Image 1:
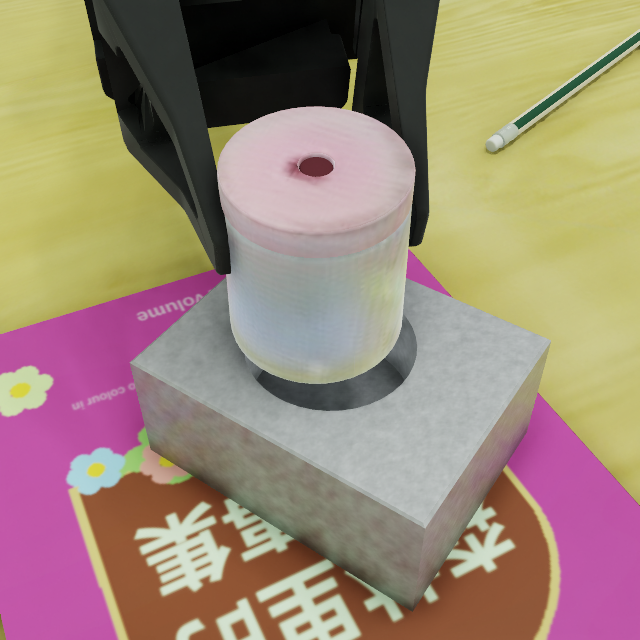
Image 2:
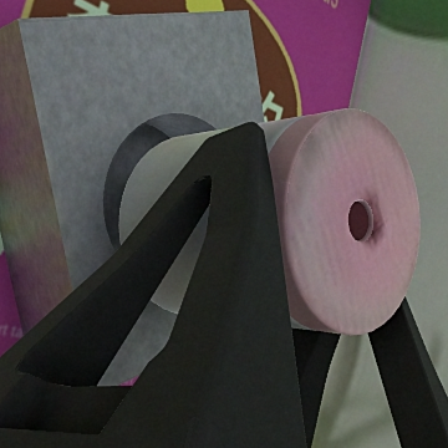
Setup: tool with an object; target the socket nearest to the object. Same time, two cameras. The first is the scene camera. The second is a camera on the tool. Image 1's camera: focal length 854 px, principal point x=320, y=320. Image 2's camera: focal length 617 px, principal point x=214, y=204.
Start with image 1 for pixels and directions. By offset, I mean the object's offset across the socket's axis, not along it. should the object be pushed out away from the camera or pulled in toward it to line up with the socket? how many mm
pulled in toward the camera, 4.9 mm

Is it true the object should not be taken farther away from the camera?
Yes

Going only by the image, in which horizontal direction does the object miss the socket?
Leftward

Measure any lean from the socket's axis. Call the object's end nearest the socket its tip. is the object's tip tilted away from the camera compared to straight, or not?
yes

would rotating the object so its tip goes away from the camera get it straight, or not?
no
